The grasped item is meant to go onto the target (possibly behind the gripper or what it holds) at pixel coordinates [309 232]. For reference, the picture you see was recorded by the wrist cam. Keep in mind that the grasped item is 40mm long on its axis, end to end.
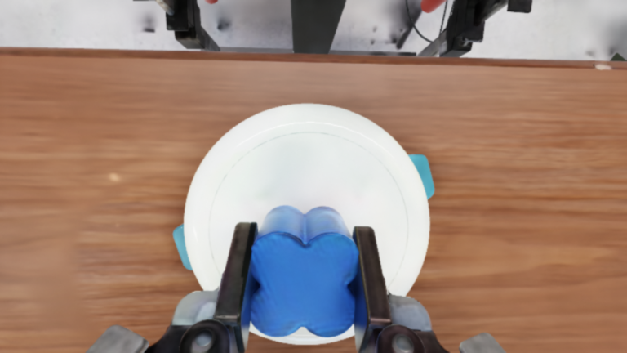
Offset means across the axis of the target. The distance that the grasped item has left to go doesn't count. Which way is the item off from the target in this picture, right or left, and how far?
Left, 3.3 mm
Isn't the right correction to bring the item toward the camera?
Yes
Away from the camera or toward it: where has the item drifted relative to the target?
Away from it
